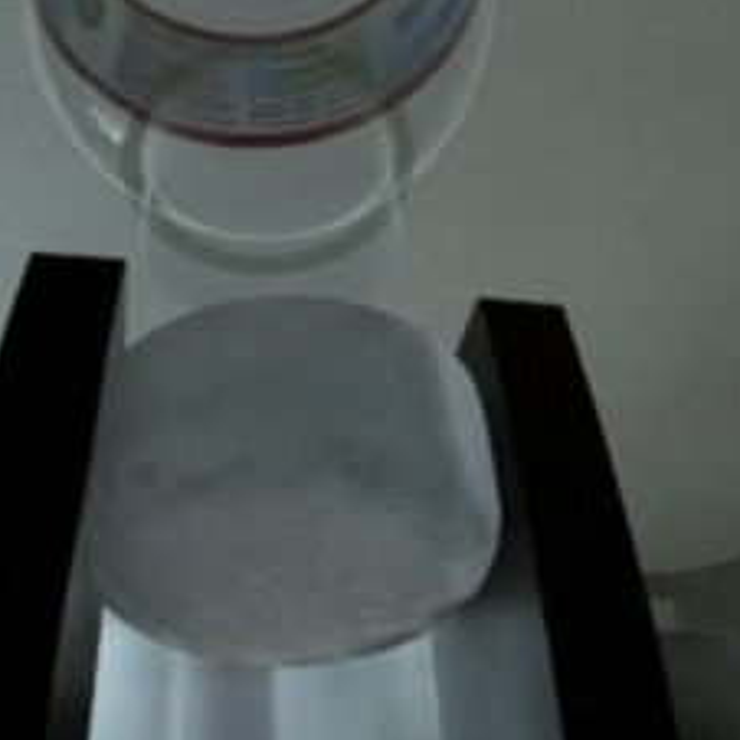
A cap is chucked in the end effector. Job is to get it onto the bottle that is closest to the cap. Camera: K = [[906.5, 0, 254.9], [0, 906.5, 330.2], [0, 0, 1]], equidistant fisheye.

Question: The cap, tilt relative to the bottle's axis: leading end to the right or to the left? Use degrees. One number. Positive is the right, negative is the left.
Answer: +1

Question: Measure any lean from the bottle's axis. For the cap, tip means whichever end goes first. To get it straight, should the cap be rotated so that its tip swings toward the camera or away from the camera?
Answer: Toward the camera

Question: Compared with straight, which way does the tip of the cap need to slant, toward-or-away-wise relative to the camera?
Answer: Toward the camera

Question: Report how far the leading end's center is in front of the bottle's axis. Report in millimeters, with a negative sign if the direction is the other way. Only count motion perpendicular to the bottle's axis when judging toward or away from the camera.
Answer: -2
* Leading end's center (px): (285, 442)
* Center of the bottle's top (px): (271, 238)
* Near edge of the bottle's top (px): (265, 129)
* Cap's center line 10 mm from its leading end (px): (287, 559)
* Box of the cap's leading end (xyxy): [87, 289, 480, 553]
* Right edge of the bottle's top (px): (402, 232)
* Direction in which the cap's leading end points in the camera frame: [0.00, -0.67, 0.74]
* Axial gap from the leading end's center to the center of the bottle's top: 20 mm
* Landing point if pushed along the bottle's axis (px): (275, 252)
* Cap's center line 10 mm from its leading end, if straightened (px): (290, 565)
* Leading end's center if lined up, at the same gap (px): (279, 429)
